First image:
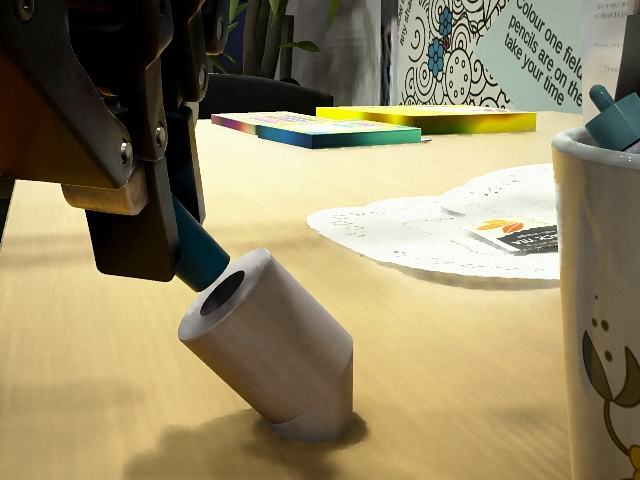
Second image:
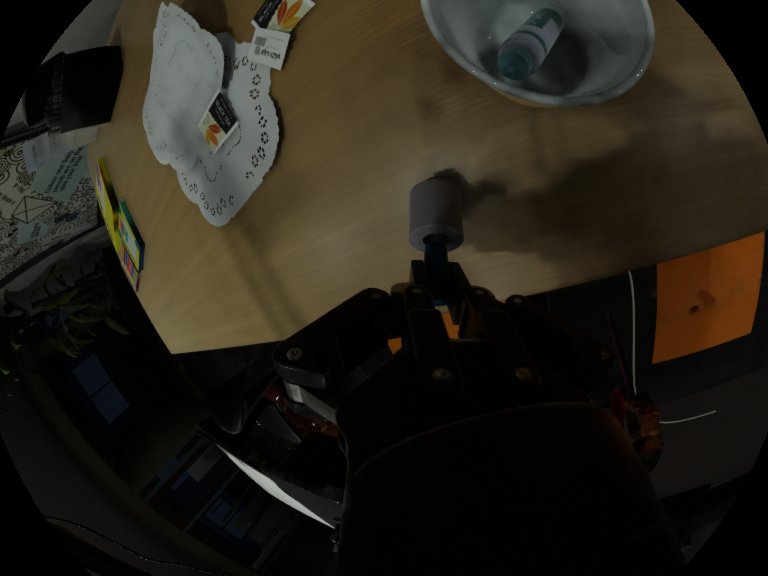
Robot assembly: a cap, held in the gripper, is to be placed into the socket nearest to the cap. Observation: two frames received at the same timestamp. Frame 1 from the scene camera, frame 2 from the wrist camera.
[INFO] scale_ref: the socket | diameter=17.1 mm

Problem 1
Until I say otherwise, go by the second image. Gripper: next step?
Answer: Move the cap 2.0 mm to the far side. Then push it straight in.

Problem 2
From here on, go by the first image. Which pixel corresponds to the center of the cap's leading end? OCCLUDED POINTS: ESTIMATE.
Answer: (213, 274)

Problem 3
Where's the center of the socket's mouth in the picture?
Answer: (222, 292)

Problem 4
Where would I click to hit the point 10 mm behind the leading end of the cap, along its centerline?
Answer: (187, 250)

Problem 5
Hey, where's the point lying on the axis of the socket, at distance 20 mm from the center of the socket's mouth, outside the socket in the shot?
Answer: (171, 243)

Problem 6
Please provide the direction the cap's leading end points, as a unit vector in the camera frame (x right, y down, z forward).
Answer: [0.67, 0.68, 0.30]

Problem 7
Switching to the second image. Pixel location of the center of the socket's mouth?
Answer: (436, 240)

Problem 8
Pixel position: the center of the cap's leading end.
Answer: (435, 246)

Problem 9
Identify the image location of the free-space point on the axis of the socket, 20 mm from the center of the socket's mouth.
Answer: (436, 269)

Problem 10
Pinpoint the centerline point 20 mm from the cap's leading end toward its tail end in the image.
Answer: (436, 277)

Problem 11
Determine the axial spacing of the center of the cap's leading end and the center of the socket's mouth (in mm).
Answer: 5.7

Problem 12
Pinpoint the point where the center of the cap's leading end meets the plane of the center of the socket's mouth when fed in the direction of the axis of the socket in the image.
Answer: (435, 238)

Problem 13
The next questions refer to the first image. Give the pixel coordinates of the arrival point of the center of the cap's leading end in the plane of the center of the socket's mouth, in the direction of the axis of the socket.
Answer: (227, 288)
